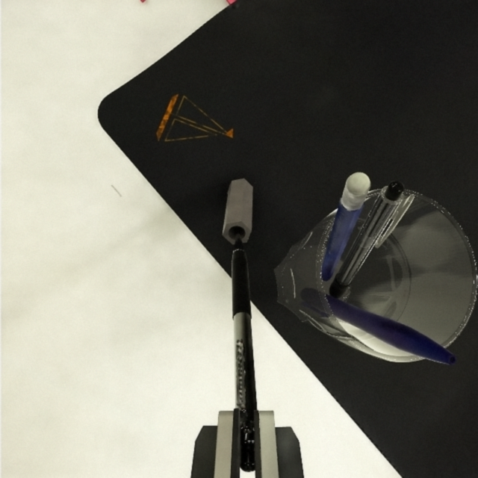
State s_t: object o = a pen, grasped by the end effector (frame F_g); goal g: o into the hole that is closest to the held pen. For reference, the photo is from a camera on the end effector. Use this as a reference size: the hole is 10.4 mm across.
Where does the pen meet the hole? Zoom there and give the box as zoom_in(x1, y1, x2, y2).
zoom_in(190, 190, 290, 290)
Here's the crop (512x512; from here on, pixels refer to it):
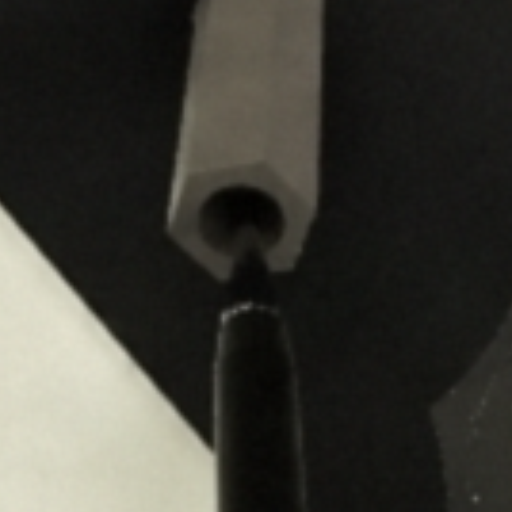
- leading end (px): [248, 230]
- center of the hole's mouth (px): [241, 222]
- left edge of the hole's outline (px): [197, 218]
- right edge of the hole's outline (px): [285, 225]
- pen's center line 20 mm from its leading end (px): [253, 333]
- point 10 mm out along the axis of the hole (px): [237, 270]
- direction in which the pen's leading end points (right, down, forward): [-0.03, -0.56, 0.83]
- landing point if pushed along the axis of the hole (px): [250, 207]
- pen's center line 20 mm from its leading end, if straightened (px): [240, 334]
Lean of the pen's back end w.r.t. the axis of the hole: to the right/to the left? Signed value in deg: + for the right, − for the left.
4
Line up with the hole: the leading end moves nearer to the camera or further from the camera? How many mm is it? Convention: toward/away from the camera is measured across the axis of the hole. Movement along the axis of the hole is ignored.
2.1 mm further
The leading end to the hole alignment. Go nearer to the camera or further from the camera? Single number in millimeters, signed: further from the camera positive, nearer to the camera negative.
2.1
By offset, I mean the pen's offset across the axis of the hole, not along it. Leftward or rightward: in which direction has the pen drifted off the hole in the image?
Rightward
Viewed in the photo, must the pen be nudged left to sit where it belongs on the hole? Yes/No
Yes
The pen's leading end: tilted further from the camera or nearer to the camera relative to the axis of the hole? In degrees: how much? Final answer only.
1° further
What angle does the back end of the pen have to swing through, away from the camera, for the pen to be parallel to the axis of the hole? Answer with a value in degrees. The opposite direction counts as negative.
1
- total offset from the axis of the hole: 2.3 mm
